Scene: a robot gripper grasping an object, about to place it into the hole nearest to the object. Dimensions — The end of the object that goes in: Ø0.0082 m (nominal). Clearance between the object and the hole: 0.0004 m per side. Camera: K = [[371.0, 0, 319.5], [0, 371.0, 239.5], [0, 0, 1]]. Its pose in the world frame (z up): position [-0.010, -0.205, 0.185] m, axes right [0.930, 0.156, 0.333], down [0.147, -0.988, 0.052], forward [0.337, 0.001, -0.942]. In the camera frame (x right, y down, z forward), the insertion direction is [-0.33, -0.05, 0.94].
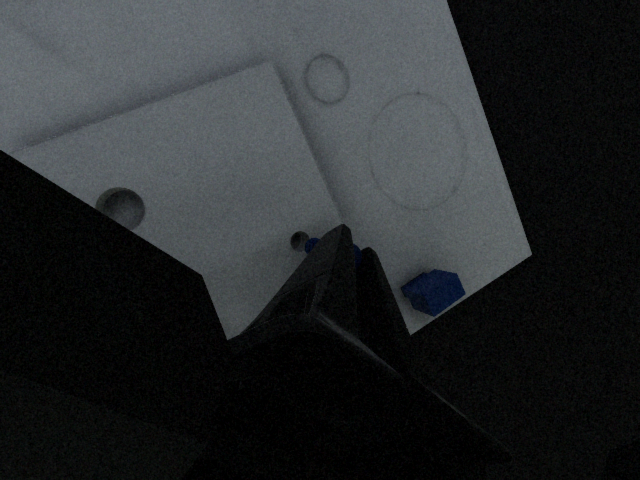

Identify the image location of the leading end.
(312, 246)
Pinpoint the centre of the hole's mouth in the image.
(300, 241)
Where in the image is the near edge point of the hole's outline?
(290, 239)
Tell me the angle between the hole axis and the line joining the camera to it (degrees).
17
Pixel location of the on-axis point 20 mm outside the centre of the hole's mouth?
(314, 244)
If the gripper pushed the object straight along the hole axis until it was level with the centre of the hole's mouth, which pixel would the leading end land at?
(309, 245)
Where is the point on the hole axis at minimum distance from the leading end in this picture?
(303, 242)
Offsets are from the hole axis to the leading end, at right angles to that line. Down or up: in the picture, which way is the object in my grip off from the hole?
down
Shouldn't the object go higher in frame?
Yes
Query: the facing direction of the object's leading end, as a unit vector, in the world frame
[-0.21, 0.08, -0.97]
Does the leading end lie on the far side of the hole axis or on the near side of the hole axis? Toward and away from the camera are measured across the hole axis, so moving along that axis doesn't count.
Far side
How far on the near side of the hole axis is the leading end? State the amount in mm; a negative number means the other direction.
-4.6
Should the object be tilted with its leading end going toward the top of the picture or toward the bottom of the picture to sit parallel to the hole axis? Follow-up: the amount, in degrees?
Unclear from this view: somewhere between 27° up and 18° down. A closer look or another angle would help.
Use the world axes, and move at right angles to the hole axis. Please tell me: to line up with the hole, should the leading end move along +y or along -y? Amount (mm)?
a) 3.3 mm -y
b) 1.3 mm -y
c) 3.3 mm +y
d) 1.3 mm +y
d
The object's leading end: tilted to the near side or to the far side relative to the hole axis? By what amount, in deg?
Unclear from this view: probably between 30° to the near side and 15° to the far side. A closer look or another angle would help.
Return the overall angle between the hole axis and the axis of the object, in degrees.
13
